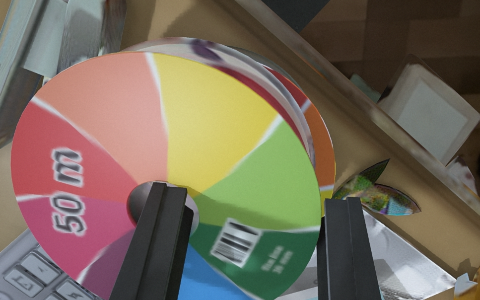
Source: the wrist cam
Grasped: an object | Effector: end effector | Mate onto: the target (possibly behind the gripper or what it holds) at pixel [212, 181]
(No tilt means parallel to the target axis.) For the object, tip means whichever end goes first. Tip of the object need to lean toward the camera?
No

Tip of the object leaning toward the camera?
Yes

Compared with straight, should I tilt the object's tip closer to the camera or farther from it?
Farther from the camera.

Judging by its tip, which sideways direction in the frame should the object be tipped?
Left

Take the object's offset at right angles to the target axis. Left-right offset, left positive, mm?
12.2 mm

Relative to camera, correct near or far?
Far

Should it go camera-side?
No.
